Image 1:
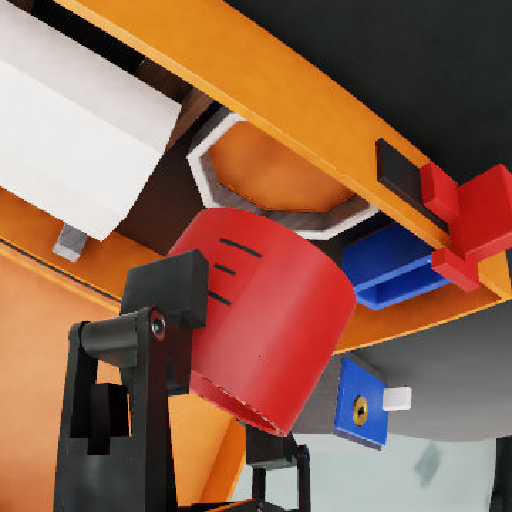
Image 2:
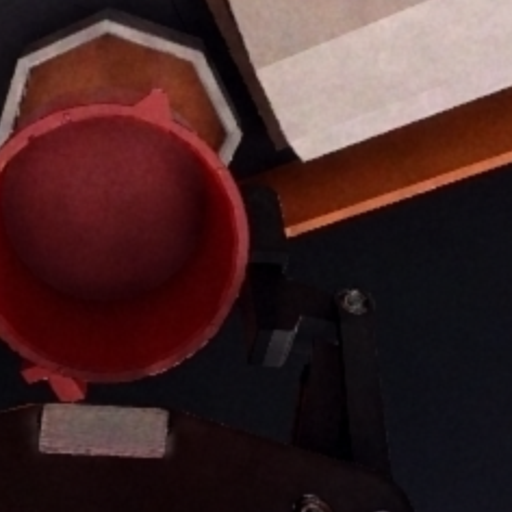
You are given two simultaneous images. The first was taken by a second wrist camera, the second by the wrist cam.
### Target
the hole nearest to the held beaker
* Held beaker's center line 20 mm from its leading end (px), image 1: (238, 322)
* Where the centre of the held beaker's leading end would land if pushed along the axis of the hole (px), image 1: (285, 186)
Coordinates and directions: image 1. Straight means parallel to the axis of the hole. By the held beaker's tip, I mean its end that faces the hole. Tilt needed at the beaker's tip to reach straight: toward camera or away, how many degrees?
Away, 4°
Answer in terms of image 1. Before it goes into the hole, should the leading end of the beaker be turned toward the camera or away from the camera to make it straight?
away
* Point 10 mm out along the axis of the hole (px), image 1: (282, 208)
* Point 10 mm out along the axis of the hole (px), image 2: (112, 156)
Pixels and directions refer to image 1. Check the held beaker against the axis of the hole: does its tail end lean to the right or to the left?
Left
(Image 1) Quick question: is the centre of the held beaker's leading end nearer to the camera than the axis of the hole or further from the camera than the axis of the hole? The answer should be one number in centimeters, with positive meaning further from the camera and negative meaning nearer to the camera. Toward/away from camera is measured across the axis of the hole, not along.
0.02
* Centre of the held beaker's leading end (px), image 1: (271, 268)
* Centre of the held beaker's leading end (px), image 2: (103, 198)
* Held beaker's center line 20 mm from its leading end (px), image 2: (104, 218)
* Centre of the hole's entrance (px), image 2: (115, 139)
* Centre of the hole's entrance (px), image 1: (286, 185)
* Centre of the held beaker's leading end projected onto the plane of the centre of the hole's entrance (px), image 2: (115, 137)
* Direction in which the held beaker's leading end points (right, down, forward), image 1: [0.53, -0.69, 0.49]
